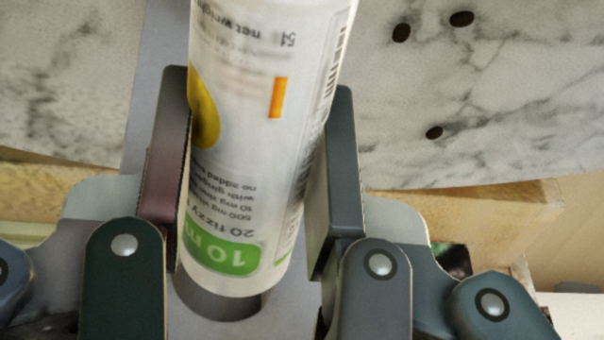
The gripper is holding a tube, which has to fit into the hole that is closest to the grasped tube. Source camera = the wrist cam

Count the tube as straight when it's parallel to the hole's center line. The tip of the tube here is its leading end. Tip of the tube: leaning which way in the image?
Right
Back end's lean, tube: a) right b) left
b
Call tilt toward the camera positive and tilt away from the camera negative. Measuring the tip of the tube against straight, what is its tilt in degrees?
+4.2°
